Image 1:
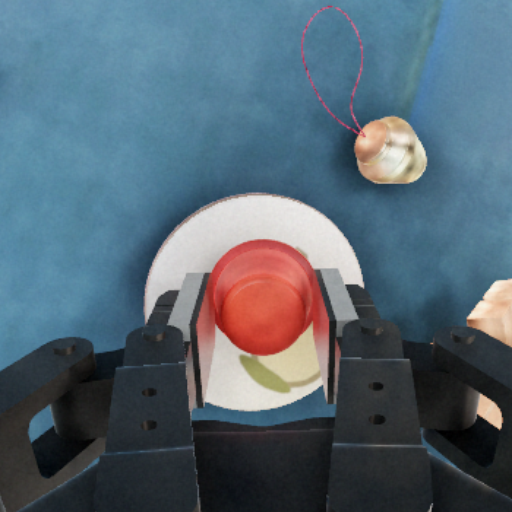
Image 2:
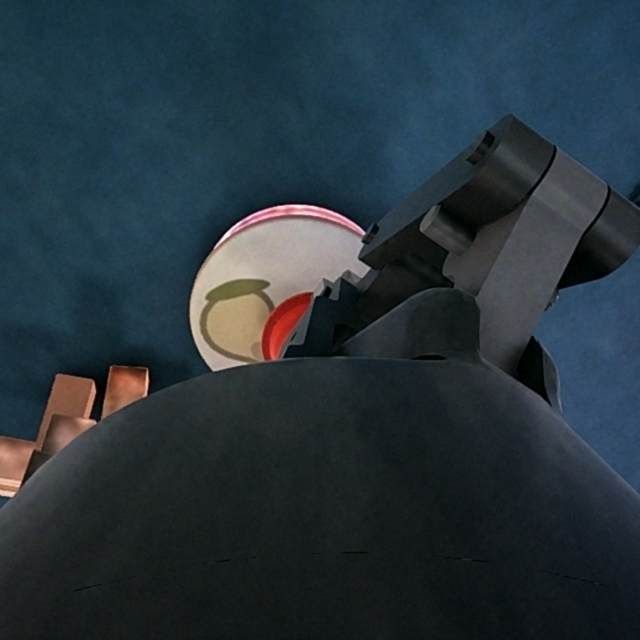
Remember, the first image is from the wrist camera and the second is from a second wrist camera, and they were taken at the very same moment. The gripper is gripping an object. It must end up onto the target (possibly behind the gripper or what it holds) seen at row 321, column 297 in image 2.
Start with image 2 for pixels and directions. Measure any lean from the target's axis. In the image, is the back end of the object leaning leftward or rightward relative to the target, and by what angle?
Rightward, 7°

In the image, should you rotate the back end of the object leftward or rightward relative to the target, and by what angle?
Leftward, 7°

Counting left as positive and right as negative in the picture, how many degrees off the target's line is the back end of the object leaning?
-7°

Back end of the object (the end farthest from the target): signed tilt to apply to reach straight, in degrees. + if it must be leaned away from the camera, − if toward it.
9°

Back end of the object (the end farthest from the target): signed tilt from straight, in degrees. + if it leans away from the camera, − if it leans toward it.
-9°

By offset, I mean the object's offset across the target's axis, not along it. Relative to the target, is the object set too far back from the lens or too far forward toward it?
Too far back from the lens, 4 mm.

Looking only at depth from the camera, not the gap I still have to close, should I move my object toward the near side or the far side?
Toward the near side.

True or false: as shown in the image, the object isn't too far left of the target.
True
